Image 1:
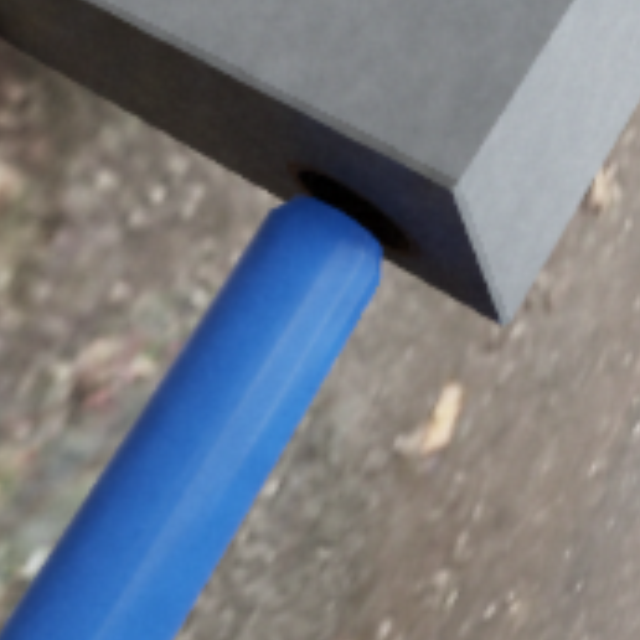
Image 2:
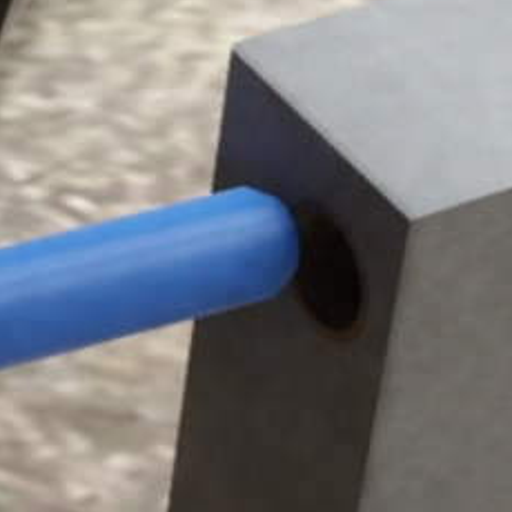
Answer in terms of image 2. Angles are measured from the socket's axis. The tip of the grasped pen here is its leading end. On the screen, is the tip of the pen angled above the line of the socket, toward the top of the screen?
No
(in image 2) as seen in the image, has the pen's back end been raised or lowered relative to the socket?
it's been raised.
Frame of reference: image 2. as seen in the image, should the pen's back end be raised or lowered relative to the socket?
it should be lowered.
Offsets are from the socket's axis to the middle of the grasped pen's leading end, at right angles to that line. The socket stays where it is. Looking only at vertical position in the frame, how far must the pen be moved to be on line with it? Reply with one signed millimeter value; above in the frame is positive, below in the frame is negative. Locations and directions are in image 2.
-3.8 mm
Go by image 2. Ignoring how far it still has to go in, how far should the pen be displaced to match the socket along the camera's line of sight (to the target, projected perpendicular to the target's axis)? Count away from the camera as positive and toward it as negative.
-1.9 mm
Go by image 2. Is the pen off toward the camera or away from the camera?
away from the camera
